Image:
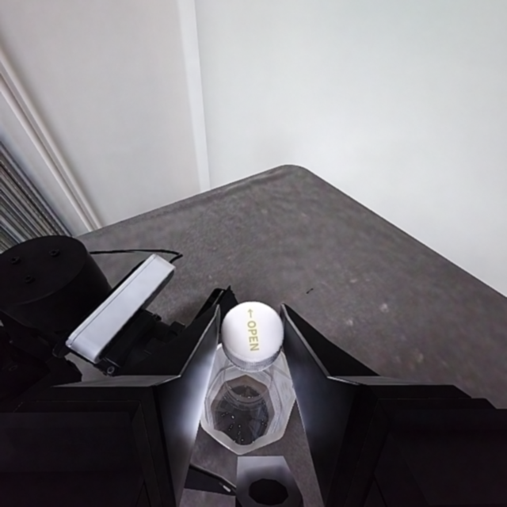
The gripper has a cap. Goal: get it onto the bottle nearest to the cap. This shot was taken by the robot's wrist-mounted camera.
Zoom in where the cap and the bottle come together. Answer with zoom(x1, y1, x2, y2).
zoom(130, 240, 310, 420)
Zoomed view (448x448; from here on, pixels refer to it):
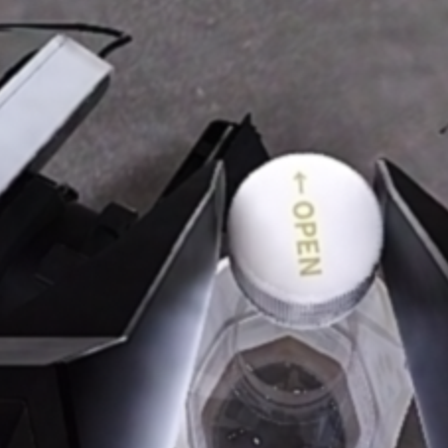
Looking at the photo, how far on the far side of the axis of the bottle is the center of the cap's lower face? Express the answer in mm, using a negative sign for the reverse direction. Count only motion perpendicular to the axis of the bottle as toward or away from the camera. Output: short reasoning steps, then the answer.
Lower end at (303, 251), bottle at (296, 319)
Gap along the axis ≈ 2.5 mm
Pushed straight on, it lands at (303, 255)
Its miss has a component of 64.1 px to the far side
Scale that way ≈ 5.13 px/mm
Offset = 64.1 / 5.13 = 12.5 mm
Final answer: 12.5
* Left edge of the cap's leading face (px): (232, 241)
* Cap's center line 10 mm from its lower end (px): (305, 231)
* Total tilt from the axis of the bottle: 1°
